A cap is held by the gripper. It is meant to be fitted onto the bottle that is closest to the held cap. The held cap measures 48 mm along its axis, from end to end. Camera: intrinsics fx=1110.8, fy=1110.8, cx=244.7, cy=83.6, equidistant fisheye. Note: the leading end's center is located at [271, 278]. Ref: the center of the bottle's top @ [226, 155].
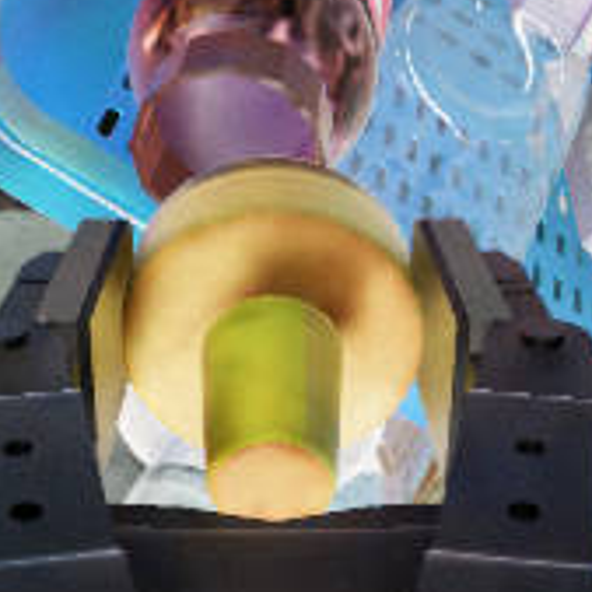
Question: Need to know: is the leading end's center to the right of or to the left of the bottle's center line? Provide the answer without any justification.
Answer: right

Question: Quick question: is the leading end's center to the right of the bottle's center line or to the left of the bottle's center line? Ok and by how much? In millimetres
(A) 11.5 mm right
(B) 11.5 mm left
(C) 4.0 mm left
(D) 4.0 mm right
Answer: A

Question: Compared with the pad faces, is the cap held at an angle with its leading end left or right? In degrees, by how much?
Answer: 0.1° right

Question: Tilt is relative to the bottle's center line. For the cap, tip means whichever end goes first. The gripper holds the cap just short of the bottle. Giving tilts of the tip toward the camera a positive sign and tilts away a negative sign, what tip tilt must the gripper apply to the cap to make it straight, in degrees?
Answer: +8.1°

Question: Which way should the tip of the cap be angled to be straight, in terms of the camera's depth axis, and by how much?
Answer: Toward the camera, 8.1°

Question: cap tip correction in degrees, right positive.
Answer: 4.5

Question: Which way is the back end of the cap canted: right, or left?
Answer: It's canted right.

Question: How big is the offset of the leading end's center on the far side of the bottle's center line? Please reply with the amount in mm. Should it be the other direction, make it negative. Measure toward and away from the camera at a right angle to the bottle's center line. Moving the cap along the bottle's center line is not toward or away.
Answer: -3.0

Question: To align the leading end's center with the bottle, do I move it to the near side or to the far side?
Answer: far side

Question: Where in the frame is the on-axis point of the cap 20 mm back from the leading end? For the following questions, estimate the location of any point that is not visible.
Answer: [271, 353]

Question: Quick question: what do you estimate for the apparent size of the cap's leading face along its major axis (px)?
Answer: 274

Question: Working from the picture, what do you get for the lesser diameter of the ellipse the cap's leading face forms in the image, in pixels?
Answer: 237

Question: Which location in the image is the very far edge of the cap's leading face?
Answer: [246, 388]

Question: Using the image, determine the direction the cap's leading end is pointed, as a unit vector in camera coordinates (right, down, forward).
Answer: [0.02, -0.34, 0.94]

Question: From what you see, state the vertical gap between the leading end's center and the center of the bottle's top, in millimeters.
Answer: 36.0

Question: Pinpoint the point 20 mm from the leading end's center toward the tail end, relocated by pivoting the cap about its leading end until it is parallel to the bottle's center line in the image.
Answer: [255, 367]

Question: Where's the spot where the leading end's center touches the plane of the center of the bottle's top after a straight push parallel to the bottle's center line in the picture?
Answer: [293, 155]
